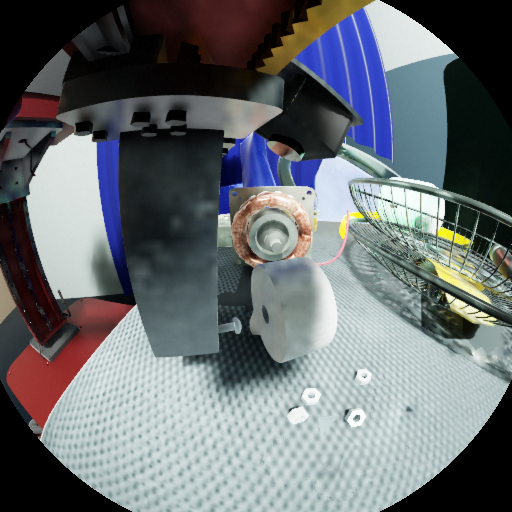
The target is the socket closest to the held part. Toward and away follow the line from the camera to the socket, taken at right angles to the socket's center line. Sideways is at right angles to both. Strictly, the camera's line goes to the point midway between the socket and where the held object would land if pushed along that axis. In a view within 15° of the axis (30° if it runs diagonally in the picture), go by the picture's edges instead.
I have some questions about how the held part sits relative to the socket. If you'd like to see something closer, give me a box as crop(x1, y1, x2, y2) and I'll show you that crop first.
crop(180, 260, 280, 360)
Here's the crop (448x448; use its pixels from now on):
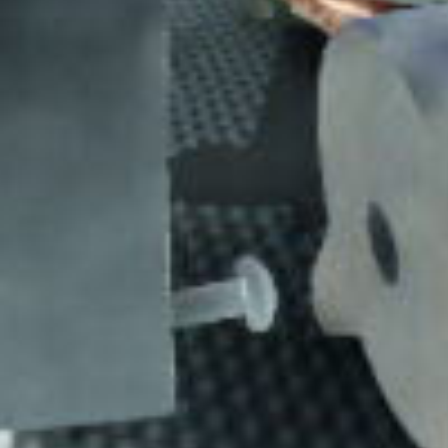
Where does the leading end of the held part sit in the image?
(272, 289)
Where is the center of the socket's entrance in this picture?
(382, 244)
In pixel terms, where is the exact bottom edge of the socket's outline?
(392, 287)
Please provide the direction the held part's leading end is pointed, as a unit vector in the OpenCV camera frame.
[0.95, -0.15, 0.28]
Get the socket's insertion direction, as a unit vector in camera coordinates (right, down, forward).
[0.95, -0.14, 0.27]
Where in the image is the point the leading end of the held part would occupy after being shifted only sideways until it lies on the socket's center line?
(271, 268)
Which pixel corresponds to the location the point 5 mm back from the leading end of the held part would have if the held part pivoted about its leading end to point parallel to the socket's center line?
(217, 301)
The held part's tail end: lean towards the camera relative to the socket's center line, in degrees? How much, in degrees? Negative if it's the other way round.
0
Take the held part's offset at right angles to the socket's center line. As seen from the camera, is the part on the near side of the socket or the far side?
far
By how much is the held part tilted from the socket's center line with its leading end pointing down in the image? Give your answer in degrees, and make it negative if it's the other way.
0
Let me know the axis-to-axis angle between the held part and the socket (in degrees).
0 degrees
